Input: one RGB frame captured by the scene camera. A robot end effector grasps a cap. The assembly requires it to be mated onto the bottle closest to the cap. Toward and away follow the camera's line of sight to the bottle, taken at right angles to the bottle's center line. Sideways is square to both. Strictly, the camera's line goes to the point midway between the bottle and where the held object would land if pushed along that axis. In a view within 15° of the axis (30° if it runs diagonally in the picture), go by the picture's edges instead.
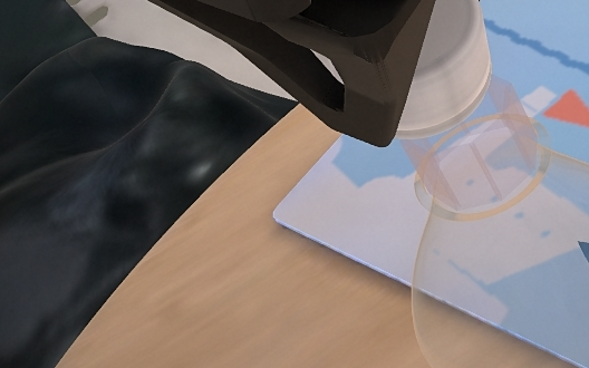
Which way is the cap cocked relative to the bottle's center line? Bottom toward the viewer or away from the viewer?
away
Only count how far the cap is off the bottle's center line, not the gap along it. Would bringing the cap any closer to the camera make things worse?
No
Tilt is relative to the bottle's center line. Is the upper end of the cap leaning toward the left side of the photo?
No
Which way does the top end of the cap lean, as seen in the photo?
Right
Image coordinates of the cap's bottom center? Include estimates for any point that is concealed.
(418, 82)
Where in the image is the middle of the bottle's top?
(455, 112)
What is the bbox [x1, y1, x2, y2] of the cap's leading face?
[346, 25, 490, 143]
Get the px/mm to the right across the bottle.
4.6
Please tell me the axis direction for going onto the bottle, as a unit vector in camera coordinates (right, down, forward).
[0.34, 0.75, 0.56]
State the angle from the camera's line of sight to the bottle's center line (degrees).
54 degrees
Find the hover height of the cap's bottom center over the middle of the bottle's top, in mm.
9.1 mm
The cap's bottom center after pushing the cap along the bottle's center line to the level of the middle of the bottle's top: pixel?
(434, 112)
